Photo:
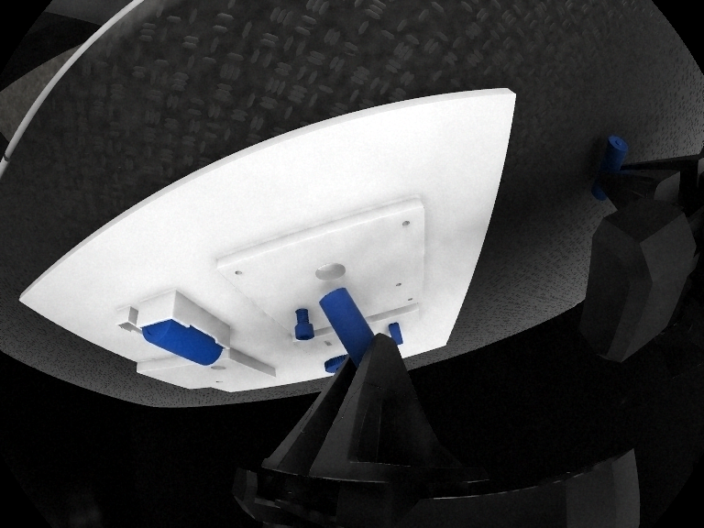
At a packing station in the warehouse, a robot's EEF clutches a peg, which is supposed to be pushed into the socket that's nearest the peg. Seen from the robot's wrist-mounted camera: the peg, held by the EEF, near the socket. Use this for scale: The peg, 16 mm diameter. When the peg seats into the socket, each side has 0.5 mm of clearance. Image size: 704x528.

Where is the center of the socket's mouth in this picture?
(330, 272)
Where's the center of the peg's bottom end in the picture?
(332, 295)
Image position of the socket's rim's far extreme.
(332, 280)
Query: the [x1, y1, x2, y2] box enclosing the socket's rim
[315, 263, 345, 280]
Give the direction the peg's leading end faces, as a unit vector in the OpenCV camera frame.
[-0.51, -0.81, 0.29]
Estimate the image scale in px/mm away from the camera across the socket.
1.0
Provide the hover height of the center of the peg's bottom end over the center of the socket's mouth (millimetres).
17.7 mm
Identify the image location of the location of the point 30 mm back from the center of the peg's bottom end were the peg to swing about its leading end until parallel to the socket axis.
(342, 350)
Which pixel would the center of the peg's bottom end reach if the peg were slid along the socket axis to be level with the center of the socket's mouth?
(327, 267)
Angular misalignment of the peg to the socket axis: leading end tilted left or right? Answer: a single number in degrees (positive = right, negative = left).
-19
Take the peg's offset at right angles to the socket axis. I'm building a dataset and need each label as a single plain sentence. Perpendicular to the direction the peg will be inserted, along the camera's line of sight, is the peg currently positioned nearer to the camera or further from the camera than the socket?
It is positioned nearer to the camera.
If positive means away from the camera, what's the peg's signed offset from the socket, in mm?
-5.9 mm
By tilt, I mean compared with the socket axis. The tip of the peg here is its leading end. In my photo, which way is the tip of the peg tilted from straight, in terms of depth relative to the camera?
Toward the camera
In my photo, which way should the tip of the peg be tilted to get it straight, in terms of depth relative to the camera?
Away from the camera
